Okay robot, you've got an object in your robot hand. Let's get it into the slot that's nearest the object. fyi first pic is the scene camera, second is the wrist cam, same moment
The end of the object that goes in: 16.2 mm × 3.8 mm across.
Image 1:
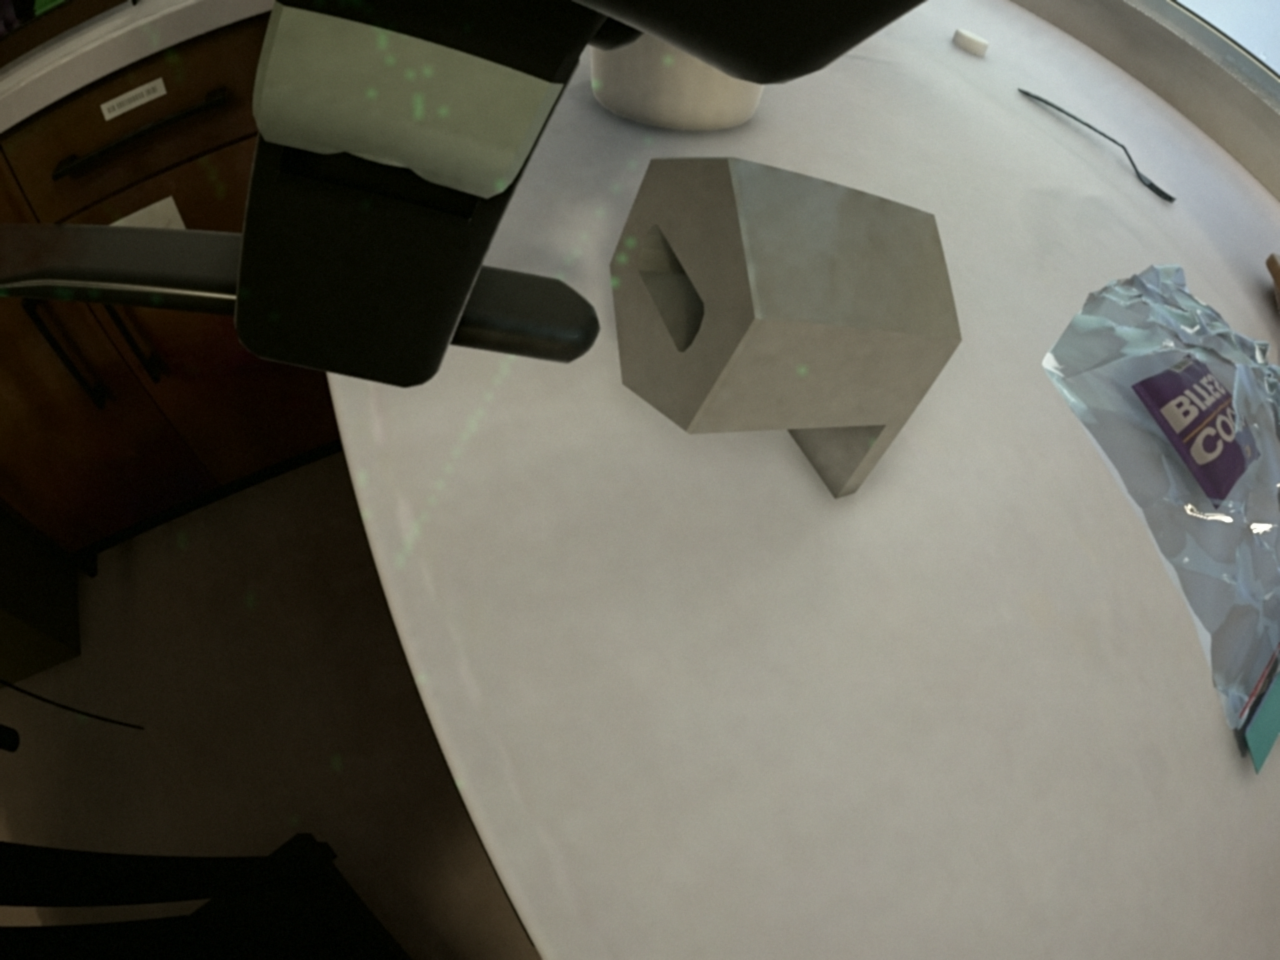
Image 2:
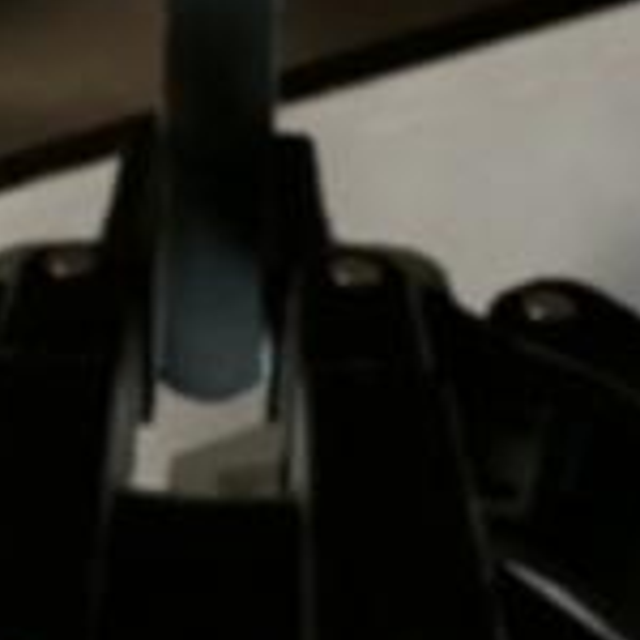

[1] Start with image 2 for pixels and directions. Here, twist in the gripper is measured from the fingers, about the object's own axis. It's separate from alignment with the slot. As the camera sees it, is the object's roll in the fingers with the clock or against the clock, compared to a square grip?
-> against the clock

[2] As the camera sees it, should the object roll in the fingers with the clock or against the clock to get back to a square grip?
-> with the clock

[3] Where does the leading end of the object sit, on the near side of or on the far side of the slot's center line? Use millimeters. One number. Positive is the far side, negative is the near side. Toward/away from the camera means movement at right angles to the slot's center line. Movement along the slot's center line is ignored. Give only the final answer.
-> +1

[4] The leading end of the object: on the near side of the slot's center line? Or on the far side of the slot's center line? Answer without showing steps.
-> far side

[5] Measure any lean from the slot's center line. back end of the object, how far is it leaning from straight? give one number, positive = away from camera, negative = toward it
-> -5°

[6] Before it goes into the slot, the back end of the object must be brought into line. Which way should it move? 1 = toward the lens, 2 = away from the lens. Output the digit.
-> 2

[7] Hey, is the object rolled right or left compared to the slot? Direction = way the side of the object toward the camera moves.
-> right

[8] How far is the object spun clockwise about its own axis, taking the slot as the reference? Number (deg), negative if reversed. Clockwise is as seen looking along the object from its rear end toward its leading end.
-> -11

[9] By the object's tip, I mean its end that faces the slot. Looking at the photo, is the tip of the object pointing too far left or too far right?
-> It's pointing too far left.
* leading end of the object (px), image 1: (596, 325)
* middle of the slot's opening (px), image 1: (667, 285)
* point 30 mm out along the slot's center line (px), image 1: (452, 277)
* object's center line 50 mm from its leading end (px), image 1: (185, 265)
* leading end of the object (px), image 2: (211, 401)
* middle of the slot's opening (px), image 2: (286, 475)
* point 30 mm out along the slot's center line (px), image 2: (257, 285)
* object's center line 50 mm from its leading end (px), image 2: (221, 57)
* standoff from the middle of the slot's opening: 13 mm
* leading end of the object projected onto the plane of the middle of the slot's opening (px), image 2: (224, 482)
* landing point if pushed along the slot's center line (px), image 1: (691, 328)
